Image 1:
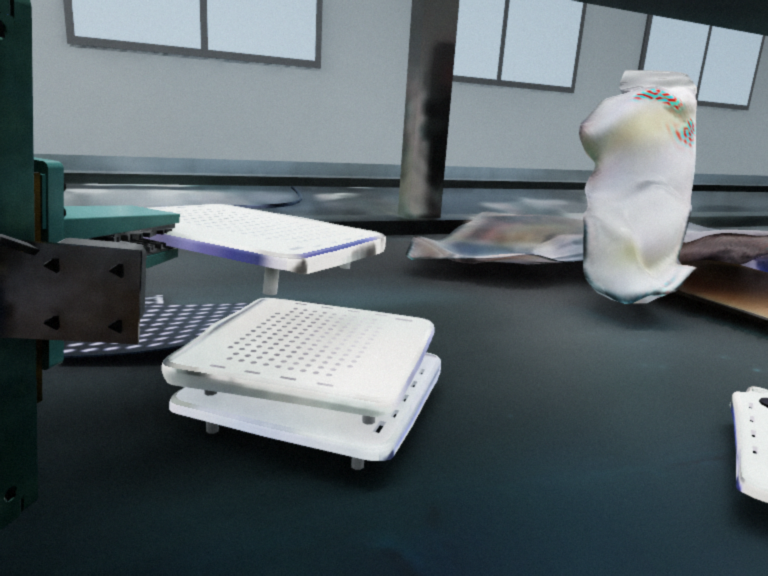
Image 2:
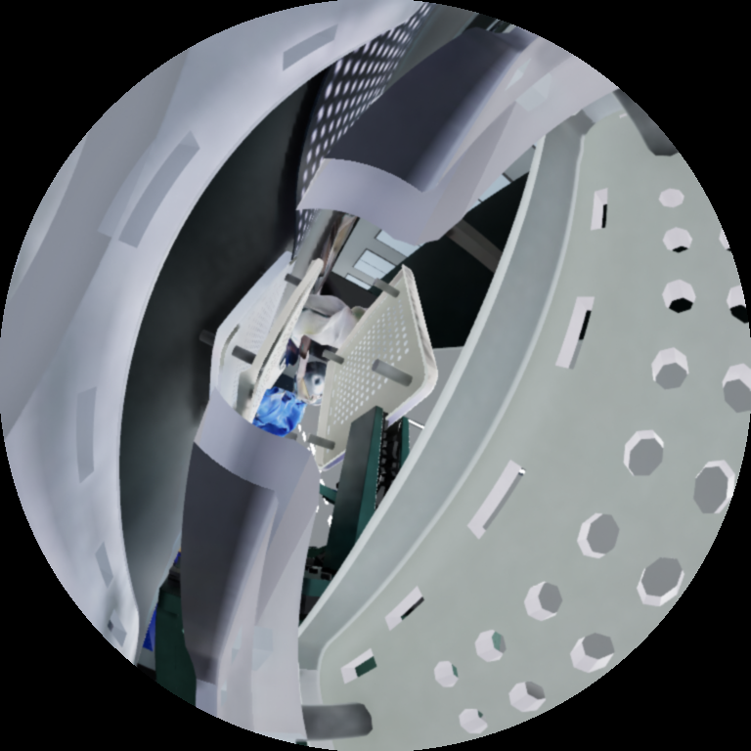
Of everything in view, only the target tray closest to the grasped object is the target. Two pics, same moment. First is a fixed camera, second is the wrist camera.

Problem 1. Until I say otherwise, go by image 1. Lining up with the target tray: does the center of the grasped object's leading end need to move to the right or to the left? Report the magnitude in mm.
37 mm right

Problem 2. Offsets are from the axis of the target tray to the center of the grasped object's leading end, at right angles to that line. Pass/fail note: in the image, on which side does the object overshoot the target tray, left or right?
Left
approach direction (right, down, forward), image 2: [-0.86, -0.40, -0.32]
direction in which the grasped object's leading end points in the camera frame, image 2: [-0.83, -0.38, -0.41]
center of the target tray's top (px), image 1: (312, 337)
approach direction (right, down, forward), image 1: [-0.06, 0.96, 0.28]
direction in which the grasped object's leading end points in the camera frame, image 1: [-0.14, 0.97, 0.22]
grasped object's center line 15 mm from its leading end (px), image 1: (246, 236)
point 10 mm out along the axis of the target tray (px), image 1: (313, 320)
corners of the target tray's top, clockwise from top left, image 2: (328, 256), (285, 348), (242, 446), (261, 370)
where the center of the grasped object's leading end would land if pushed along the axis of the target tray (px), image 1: (245, 333)
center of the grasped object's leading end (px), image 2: (341, 356)
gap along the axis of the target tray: 39 mm

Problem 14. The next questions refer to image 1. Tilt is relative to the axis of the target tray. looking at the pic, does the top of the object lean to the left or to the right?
right

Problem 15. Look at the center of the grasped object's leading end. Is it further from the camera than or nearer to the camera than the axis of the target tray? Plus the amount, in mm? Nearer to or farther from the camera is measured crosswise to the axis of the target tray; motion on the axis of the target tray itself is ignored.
7 mm further

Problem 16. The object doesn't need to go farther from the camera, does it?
No, it doesn't.
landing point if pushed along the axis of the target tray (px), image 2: (286, 331)
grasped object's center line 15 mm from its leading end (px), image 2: (360, 365)

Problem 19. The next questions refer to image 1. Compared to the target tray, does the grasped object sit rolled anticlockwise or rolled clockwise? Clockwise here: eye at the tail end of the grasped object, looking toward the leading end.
clockwise
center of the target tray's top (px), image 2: (278, 354)

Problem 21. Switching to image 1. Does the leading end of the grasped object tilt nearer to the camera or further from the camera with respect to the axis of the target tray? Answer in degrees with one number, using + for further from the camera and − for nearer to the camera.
-2.4

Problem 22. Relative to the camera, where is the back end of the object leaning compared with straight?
Away from the camera
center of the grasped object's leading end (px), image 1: (244, 263)

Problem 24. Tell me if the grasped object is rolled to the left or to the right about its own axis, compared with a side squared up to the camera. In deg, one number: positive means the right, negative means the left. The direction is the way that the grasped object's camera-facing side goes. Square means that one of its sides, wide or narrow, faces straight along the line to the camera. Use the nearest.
-32.2

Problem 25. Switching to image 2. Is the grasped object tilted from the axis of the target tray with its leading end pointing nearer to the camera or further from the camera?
nearer

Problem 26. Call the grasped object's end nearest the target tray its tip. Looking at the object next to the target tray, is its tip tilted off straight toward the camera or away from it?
Its tip is tilted off toward the camera.
